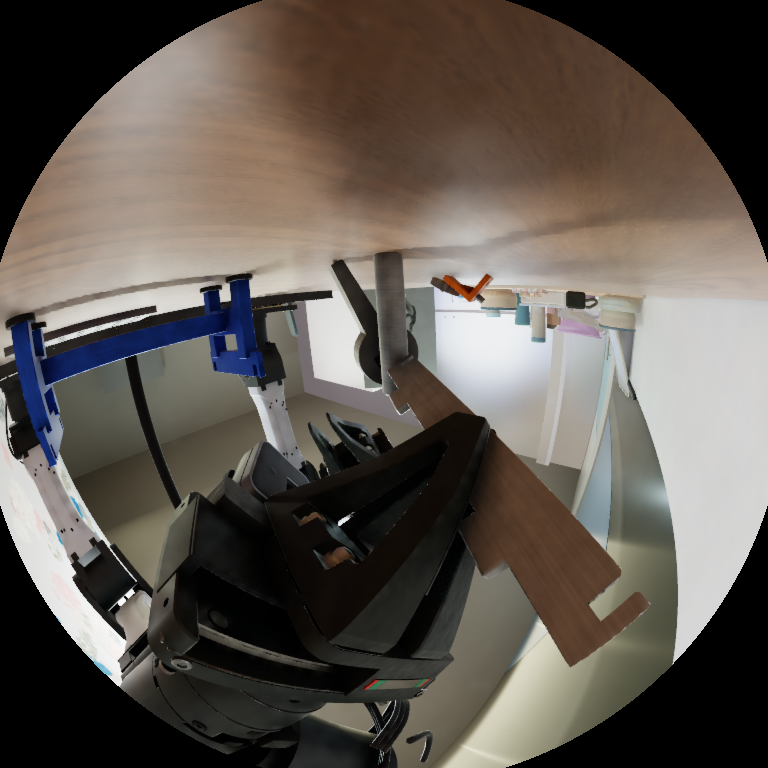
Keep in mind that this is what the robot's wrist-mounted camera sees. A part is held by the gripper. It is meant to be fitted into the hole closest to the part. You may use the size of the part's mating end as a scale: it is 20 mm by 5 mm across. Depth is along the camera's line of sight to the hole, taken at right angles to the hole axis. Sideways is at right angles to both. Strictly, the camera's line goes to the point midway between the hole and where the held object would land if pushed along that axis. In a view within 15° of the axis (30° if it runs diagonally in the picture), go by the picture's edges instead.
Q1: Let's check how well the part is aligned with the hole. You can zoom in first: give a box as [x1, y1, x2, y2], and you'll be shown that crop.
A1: [350, 310, 460, 420]
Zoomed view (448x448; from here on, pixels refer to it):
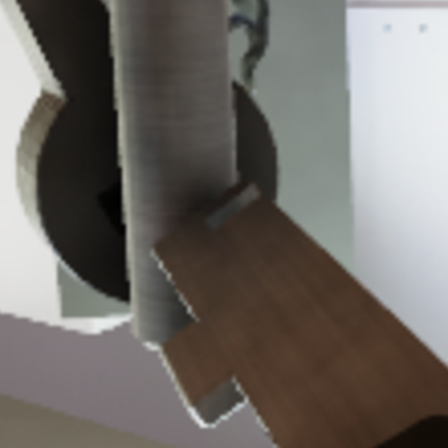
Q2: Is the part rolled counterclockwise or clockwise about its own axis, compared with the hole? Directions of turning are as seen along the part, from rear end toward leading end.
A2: Counterclockwise
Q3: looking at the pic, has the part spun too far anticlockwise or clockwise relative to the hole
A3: anticlockwise
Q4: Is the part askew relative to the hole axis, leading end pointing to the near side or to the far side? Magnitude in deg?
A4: 2° to the far side
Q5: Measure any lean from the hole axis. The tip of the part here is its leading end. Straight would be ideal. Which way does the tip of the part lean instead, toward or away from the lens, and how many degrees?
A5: Away from the lens, 2°
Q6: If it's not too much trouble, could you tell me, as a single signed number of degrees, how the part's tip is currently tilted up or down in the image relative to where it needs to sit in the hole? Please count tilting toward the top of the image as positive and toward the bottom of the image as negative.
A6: +7°
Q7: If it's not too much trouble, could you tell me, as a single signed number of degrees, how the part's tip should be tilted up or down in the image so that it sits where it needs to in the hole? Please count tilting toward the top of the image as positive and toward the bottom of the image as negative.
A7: -7°
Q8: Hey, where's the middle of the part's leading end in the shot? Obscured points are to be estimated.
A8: (205, 222)
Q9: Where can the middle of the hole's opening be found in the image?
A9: (161, 183)
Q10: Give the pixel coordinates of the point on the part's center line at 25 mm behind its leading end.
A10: (246, 271)
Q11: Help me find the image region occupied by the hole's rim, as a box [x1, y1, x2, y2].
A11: [95, 129, 225, 237]
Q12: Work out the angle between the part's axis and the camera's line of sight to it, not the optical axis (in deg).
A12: 22
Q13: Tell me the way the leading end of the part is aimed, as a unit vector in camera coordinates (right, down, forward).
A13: [-0.19, -0.35, 0.92]
